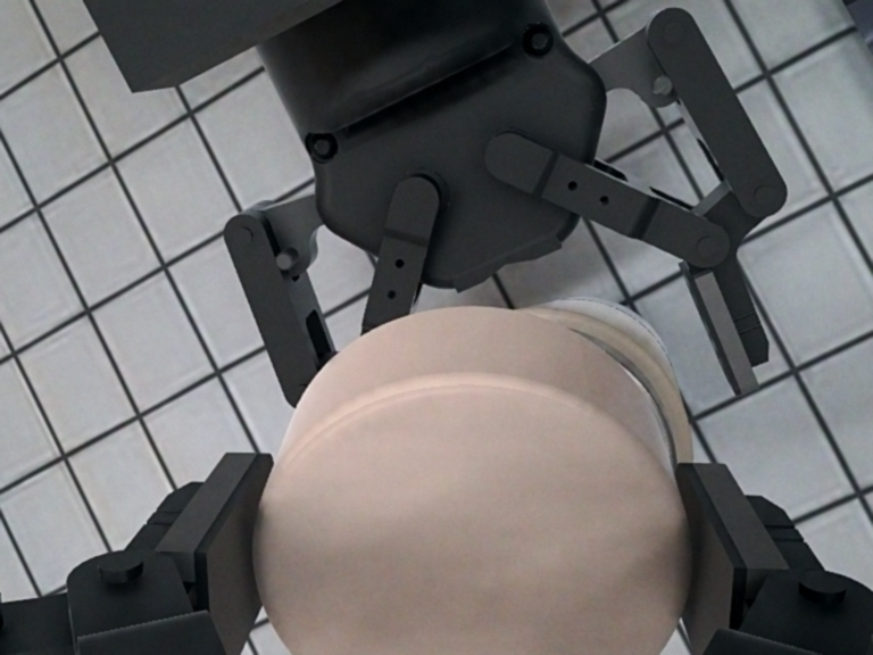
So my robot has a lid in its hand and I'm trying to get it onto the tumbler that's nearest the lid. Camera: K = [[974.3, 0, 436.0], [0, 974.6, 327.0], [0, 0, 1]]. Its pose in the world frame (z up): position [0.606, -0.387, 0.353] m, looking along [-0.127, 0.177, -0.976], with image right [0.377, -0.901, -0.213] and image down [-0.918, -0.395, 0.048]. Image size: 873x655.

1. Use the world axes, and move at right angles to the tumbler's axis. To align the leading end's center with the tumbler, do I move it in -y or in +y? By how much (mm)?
7 mm -y
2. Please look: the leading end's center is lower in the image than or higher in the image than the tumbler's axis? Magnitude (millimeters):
4 mm higher
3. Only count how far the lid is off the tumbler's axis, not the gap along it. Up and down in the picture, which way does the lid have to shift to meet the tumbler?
Down
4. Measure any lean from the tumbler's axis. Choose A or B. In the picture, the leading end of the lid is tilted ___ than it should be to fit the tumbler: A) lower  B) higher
B
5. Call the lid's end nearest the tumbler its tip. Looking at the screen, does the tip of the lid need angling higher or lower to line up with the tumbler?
Lower
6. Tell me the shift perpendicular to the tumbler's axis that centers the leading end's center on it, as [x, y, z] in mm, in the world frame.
[-1.6, -7.1, 0.0]
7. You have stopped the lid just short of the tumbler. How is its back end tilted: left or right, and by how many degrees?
Right, 8°
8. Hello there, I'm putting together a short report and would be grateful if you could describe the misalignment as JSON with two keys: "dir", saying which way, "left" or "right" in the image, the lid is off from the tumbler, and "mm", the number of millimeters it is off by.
{"dir": "left", "mm": 6}
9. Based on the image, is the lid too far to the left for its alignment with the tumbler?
Yes
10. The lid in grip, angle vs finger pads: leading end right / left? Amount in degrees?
0 degrees
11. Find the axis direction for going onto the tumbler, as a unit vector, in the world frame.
[0.00, 0.00, -1.00]
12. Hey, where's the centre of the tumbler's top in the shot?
(528, 474)
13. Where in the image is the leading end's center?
(473, 480)
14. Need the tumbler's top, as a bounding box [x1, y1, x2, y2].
[387, 328, 679, 618]
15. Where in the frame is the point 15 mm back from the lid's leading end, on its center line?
(471, 534)
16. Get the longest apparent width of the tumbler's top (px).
297
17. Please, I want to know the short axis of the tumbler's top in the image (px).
284
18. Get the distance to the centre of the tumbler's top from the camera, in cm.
19.1 cm
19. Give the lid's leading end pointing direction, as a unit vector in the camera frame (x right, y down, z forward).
[0.05, -0.41, 0.91]
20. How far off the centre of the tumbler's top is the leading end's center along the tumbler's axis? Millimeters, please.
Can't tell exactly when looking along the axis: about 18 to 38 mm. A side view would settle it.
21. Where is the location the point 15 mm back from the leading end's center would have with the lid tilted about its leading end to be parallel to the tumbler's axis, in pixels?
(455, 500)
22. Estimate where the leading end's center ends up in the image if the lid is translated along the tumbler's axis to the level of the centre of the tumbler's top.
(497, 451)
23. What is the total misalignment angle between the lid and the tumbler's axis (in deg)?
23
